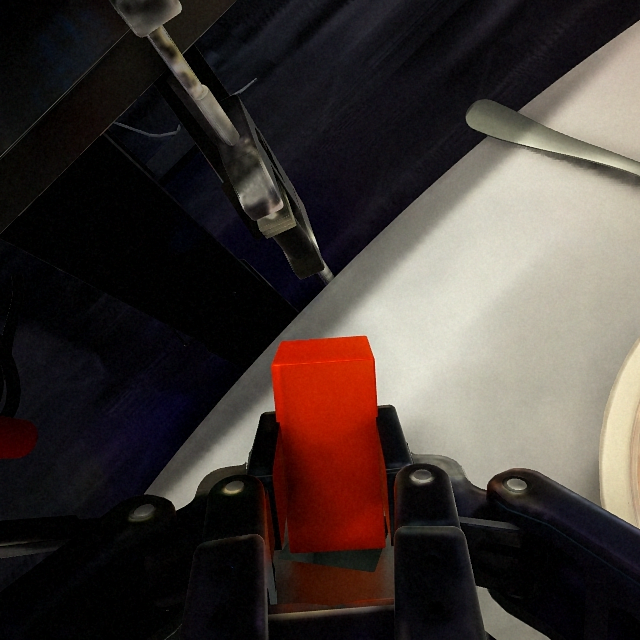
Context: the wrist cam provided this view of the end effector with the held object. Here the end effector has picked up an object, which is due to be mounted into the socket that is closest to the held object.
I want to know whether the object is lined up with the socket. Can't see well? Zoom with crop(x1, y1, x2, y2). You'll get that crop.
crop(150, 310, 460, 620)
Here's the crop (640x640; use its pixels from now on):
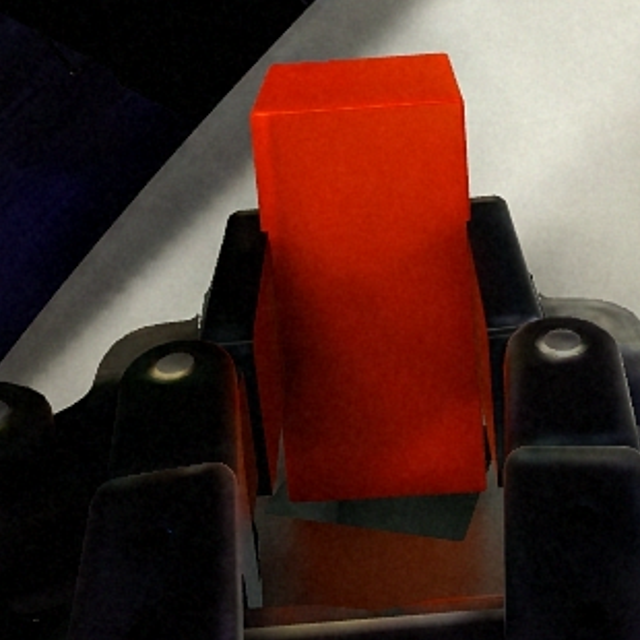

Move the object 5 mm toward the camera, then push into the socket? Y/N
No. Tilt the object's rear end 3° away from the camera, pivoting on its leading end. Roll it 17° clockwise, as seen from its rear end. Then make that move, and push it straight in.

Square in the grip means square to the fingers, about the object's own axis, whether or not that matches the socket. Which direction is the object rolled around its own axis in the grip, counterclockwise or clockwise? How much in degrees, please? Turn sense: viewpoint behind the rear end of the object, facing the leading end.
clockwise, 1°
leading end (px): (386, 440)
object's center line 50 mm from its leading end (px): (362, 139)
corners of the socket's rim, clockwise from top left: (330, 409), (502, 427), (464, 542), (261, 513)
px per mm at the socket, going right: 6.5
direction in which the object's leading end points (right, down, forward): [0.08, 0.98, 0.19]
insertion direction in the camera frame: [0.07, 0.99, 0.14]
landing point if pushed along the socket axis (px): (386, 450)
